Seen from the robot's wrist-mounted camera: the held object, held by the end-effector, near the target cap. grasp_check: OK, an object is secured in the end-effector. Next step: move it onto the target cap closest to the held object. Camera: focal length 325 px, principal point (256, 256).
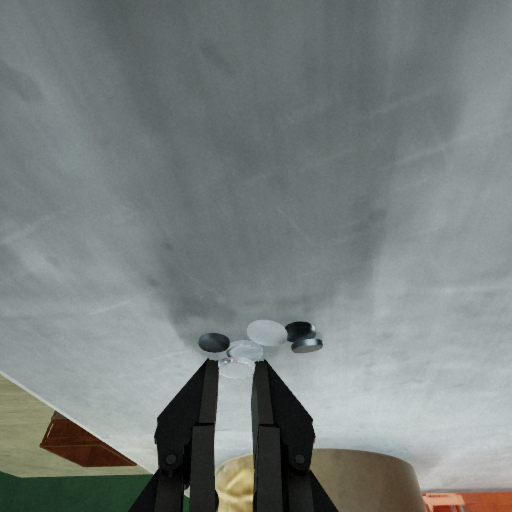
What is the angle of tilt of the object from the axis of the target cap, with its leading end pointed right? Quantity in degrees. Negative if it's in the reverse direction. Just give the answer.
0.9

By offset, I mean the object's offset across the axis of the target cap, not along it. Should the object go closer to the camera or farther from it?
Farther

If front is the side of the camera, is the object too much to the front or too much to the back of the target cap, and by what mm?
Too much to the front, 2.0 mm.
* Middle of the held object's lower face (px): (236, 365)
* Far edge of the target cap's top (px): (243, 362)
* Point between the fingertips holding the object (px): (235, 383)
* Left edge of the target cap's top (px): (225, 353)
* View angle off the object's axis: 64.3°
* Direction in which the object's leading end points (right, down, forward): [0.03, -0.71, 0.70]
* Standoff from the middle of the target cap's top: 7.3 mm
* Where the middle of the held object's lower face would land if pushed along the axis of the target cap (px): (237, 352)
